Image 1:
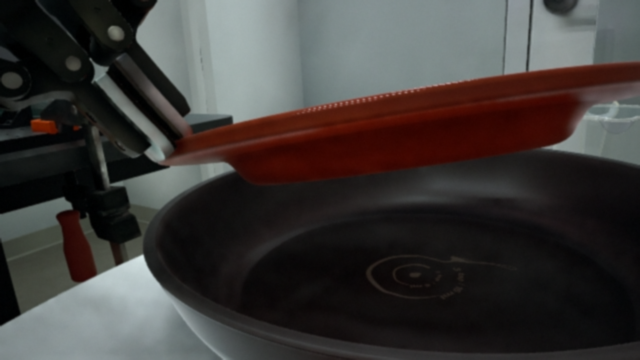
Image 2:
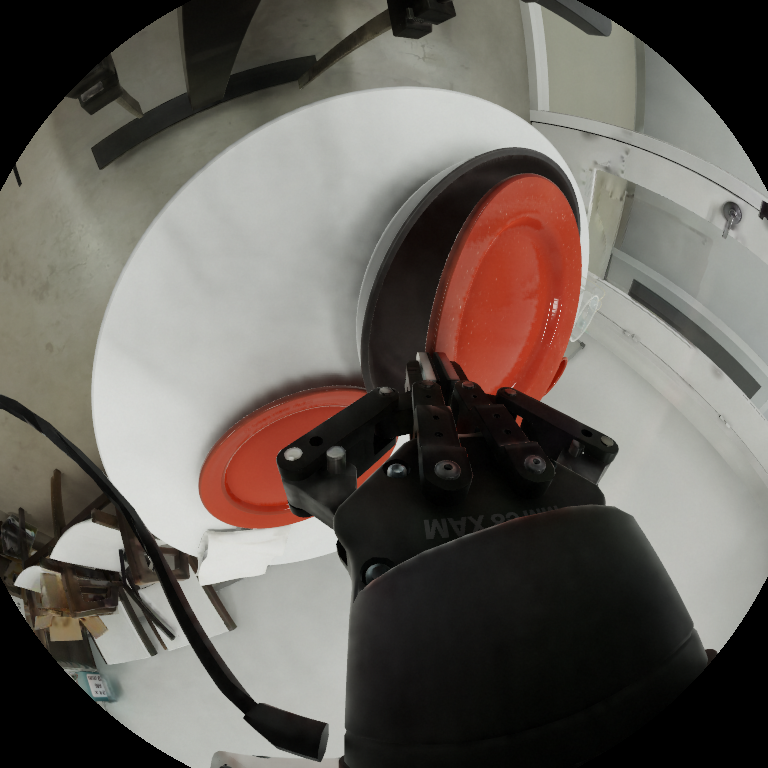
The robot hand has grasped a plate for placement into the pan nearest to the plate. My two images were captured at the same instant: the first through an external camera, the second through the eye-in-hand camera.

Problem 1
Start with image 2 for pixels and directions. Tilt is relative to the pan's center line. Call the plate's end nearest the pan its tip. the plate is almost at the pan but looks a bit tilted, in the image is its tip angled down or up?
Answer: its tip is angled down.
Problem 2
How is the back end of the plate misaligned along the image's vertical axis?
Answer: Tilted up
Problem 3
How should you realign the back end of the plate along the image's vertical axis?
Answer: Tilt it down
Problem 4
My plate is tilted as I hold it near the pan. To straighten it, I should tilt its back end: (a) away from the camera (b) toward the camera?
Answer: a
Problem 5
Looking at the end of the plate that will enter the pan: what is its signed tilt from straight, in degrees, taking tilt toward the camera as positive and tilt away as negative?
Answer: -2°
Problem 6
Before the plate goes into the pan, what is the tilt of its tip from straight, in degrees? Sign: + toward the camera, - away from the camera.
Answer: -2°
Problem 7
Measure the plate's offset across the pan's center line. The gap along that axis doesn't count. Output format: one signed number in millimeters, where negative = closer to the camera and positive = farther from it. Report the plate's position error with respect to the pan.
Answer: -14.7
